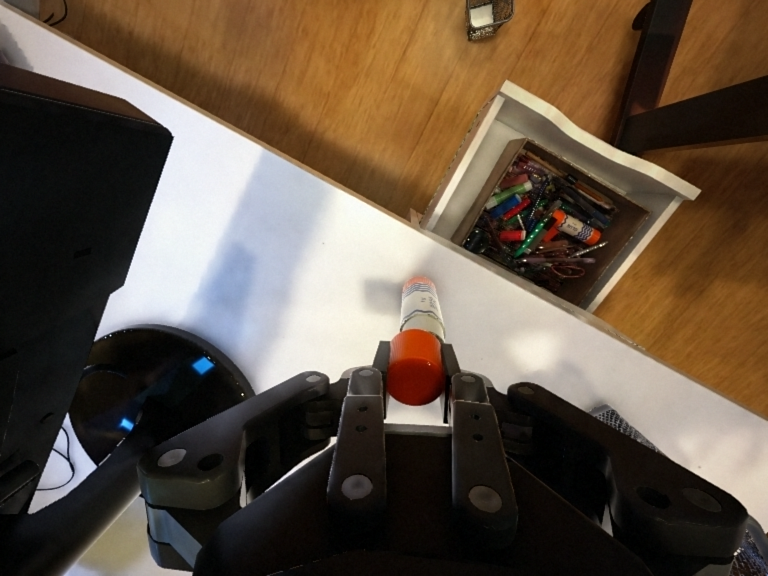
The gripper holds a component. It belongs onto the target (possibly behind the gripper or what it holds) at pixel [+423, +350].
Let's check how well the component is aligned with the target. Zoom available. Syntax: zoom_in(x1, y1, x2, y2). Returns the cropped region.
zoom_in(360, 300, 470, 410)
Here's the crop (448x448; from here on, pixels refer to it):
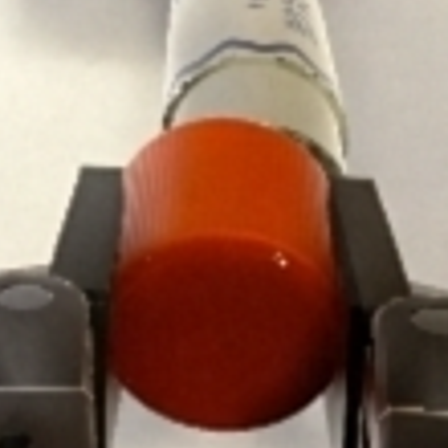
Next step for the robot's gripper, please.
Swing the component's rear end 5° toward the camera, pivoting on its leading end. Move the component 4 mm right and 2 mm away from the camera. Then guide it straight on.
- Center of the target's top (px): (259, 207)
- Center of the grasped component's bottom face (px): (223, 211)
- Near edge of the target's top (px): (255, 123)
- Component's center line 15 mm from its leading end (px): (222, 286)
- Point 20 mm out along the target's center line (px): (265, 294)
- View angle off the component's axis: 34°
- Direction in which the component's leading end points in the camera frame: [0.10, -0.39, 0.92]
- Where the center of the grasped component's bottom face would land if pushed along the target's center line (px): (222, 192)
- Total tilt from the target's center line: 5°
